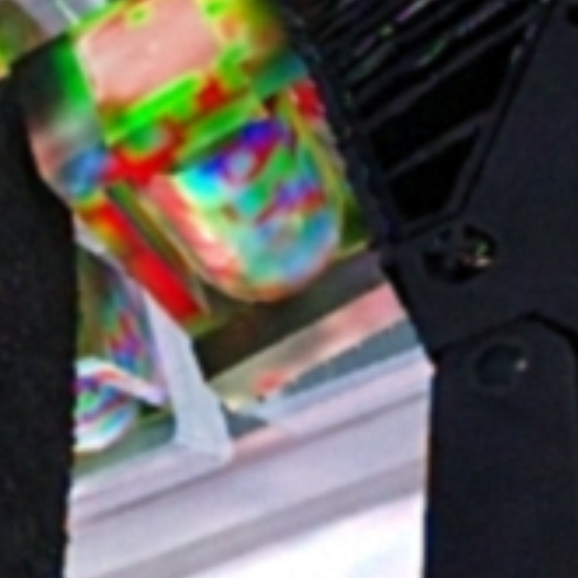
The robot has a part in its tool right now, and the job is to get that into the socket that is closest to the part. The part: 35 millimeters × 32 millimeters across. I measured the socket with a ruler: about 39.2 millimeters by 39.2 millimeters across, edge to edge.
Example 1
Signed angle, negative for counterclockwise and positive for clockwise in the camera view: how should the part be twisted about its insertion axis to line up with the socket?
9°

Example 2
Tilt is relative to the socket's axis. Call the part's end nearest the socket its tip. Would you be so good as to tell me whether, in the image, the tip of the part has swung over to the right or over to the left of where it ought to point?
It has swung 4° over to the right.

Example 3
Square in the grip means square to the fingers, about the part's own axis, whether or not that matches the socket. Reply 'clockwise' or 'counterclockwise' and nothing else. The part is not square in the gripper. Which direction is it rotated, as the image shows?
counterclockwise

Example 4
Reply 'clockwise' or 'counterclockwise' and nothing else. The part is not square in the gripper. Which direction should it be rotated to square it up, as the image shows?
clockwise

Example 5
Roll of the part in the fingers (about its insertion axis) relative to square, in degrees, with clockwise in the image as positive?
-8°

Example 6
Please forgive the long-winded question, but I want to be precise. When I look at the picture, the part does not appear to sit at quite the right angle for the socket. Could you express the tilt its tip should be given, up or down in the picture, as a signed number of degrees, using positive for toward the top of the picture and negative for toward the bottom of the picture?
+14°

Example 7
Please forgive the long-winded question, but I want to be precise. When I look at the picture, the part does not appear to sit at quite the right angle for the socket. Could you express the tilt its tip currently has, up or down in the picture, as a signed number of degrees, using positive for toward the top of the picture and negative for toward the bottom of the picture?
-14°

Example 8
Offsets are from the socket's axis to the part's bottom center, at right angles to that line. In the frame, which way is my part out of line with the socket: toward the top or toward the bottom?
bottom

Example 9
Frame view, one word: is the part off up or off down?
down

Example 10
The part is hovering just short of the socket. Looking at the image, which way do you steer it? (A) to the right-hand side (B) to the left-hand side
B

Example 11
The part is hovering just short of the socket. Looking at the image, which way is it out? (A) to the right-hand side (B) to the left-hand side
A
